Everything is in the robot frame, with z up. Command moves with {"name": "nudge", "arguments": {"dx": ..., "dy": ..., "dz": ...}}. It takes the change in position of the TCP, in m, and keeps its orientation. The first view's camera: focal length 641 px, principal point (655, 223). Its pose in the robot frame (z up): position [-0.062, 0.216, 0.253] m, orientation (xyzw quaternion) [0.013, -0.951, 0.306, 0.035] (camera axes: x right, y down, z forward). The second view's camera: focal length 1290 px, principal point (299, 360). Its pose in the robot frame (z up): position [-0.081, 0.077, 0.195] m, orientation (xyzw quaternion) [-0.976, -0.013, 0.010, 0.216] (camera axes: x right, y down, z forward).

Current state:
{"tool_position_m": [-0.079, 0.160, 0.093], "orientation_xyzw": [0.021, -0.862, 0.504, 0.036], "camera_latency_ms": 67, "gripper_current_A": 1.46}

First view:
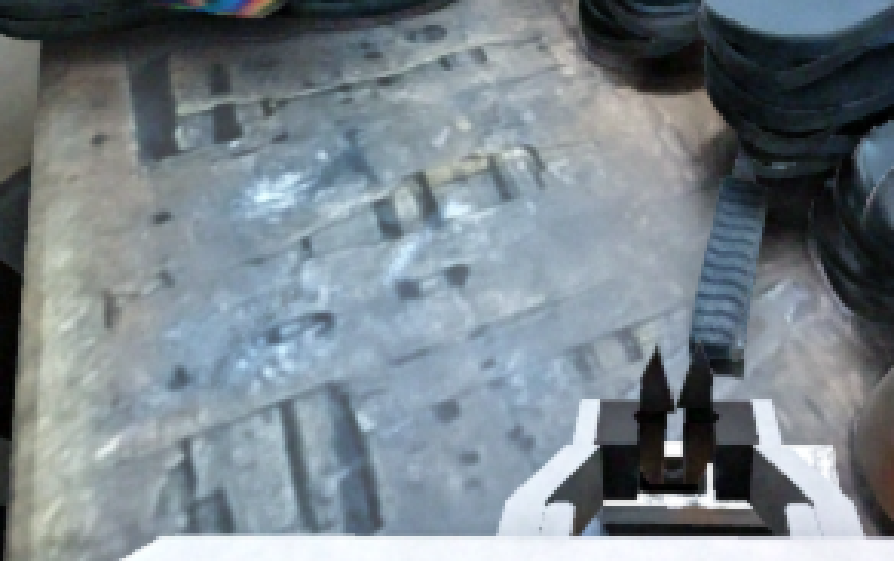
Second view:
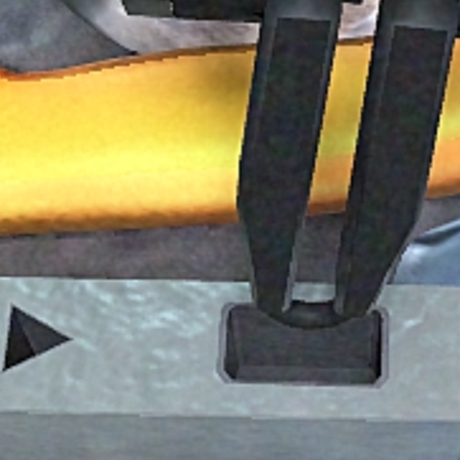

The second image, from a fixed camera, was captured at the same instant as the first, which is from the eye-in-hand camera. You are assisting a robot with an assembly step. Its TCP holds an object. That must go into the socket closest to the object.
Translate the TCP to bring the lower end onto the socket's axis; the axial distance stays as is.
{"name": "nudge", "arguments": {"dx": 0.000, "dy": -0.002, "dz": 0.000}}
